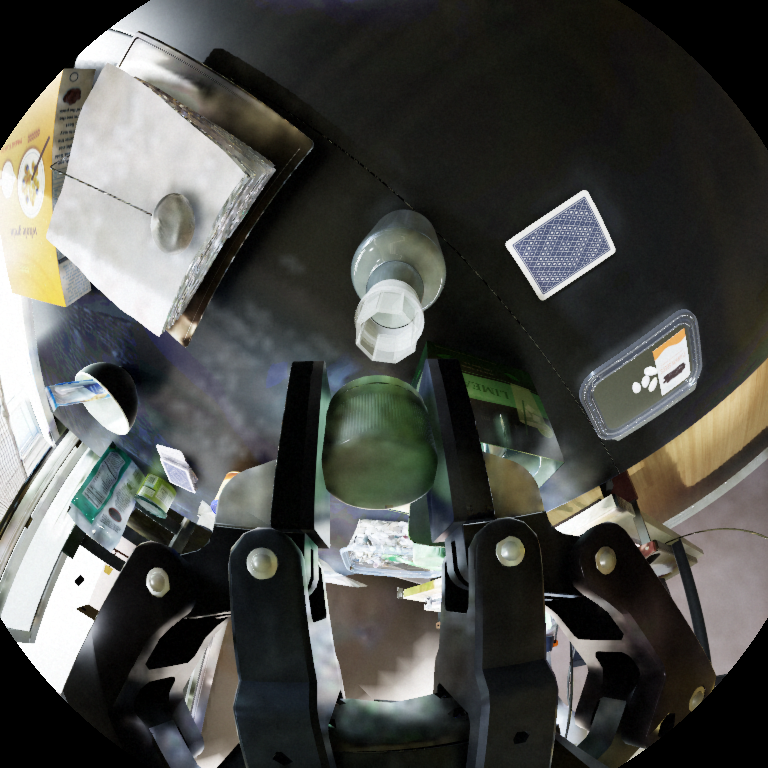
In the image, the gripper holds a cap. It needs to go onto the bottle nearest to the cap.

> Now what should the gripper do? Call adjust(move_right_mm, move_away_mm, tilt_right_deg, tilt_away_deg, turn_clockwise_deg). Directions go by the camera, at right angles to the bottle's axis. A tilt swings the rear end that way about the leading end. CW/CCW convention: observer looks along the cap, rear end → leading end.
adjust(-1.2, -6.3, -8, 6, 0)
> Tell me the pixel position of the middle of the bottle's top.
[386, 336]
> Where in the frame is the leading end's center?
[376, 417]
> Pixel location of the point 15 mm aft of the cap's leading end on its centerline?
[379, 460]
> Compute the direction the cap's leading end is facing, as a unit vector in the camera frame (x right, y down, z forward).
[-0.05, -0.55, 0.84]
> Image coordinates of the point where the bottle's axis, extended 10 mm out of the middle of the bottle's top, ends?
[383, 353]
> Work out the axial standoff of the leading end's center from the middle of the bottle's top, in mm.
29
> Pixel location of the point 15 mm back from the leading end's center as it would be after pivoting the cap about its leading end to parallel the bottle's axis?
[369, 464]
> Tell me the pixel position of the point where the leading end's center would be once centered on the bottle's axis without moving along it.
[375, 397]
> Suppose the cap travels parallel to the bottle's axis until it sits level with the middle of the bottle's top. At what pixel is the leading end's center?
[387, 354]
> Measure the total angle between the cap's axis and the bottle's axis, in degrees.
9.7
